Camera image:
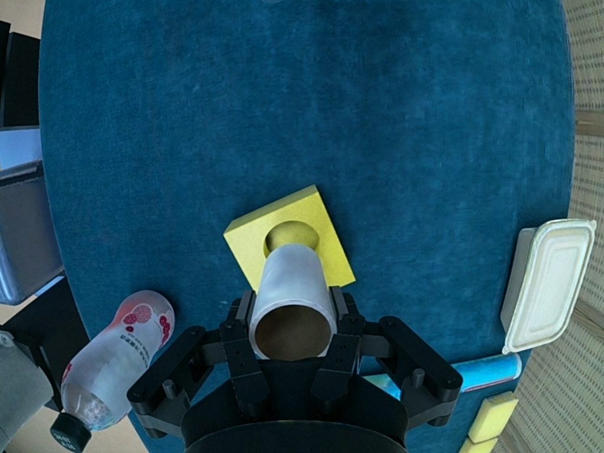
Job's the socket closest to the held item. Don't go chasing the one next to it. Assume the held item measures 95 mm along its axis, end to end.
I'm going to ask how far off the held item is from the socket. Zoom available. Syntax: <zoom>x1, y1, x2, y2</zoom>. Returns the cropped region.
<zoom>210, 200, 430, 420</zoom>
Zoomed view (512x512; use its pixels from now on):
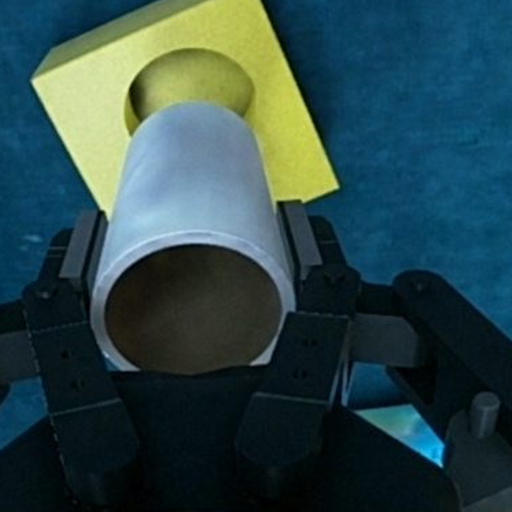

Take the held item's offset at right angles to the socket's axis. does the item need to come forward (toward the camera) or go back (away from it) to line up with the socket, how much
forward, 9 mm

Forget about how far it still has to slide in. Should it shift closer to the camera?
Yes

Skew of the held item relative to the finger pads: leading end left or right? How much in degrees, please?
0°

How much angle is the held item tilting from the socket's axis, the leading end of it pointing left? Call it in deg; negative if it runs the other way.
0

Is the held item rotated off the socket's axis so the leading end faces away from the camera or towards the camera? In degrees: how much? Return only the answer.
2° away

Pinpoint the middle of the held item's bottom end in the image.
[192, 163]

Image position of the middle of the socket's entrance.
[190, 110]

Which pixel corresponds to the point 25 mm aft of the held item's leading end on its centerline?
[192, 192]

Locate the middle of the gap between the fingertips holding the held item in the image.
[192, 243]

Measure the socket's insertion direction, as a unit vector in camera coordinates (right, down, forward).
[-0.03, -0.28, 0.96]

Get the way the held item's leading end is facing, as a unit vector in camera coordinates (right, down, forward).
[-0.03, -0.24, 0.97]

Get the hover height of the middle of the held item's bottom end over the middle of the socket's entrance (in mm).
30

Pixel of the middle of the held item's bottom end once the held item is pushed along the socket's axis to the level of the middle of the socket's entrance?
[192, 131]
